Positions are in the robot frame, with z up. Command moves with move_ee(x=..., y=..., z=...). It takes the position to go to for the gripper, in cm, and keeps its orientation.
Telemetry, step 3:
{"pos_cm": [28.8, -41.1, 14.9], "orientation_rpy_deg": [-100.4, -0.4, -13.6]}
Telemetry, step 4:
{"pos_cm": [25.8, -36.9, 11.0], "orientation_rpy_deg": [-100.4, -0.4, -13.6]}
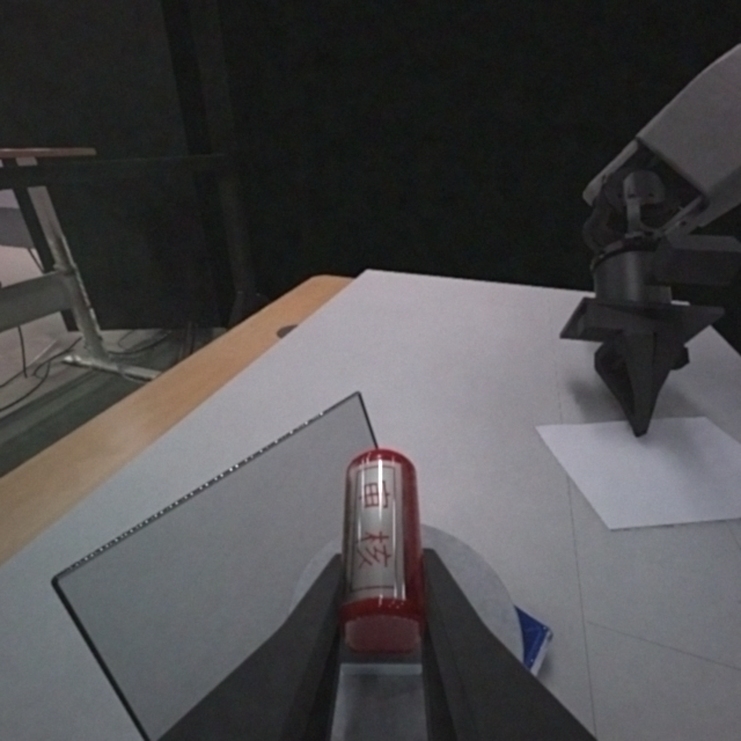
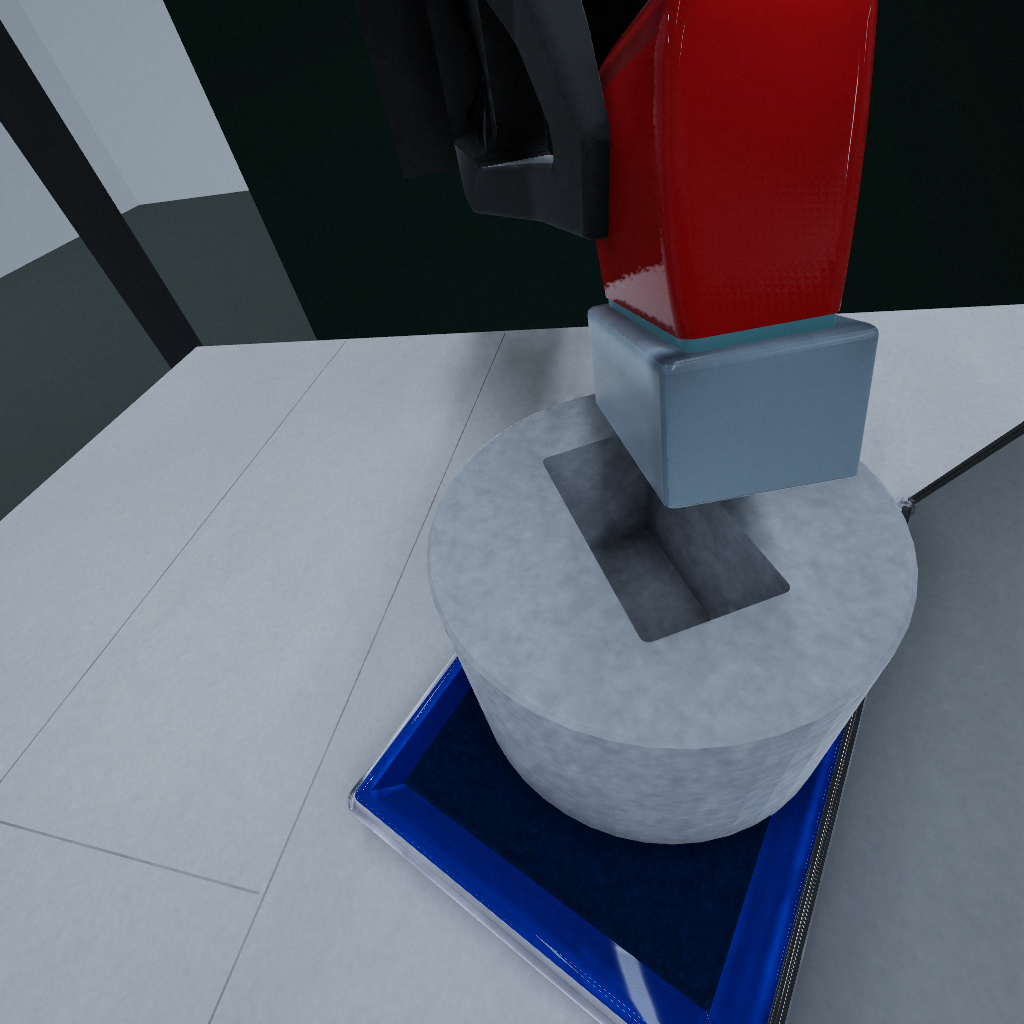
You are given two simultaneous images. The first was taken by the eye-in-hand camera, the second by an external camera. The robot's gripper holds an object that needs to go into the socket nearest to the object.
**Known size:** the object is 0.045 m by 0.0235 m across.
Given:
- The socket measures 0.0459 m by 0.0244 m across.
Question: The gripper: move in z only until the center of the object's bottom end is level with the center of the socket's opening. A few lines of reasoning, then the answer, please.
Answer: Now at [25.8, -36.9, 11.0]
Move by [0.0, 0.0, -1.6]
x: 25.8 + 0.0 = 25.8
y: -36.9 + 0.0 = -36.9
z: 11.0 - 1.6 = 9.4
So: move_ee(x=25.8, y=-36.9, z=9.4)

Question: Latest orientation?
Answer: [-100.4, -0.4, -13.6]
